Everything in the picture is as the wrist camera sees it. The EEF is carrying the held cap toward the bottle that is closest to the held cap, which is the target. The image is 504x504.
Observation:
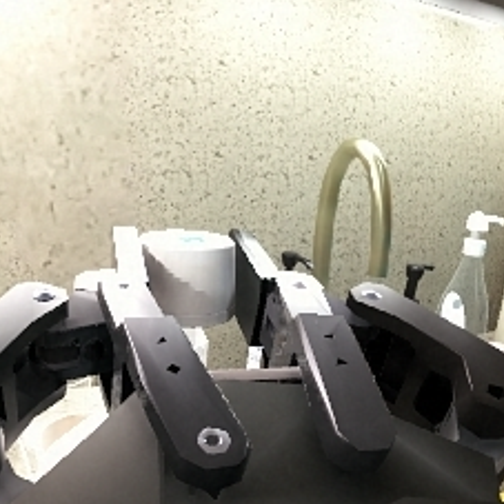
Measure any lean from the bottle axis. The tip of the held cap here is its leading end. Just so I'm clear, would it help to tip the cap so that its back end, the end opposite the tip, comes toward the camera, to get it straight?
Yes
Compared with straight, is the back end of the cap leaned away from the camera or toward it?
Away from the camera
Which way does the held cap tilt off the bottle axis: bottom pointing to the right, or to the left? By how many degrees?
1° right
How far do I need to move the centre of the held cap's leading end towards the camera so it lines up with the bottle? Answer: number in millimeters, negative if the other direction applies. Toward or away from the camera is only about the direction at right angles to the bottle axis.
+4
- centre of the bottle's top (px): (165, 335)
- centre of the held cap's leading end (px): (182, 310)
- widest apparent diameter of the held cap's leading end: 104 px
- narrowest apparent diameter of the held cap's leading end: 33 px
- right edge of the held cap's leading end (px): (234, 313)
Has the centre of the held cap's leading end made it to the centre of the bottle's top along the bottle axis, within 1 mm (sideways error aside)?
no
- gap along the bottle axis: 7 mm
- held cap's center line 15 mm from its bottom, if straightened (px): (185, 265)
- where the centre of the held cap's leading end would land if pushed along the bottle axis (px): (181, 331)
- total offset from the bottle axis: 6 mm
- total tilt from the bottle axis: 2°
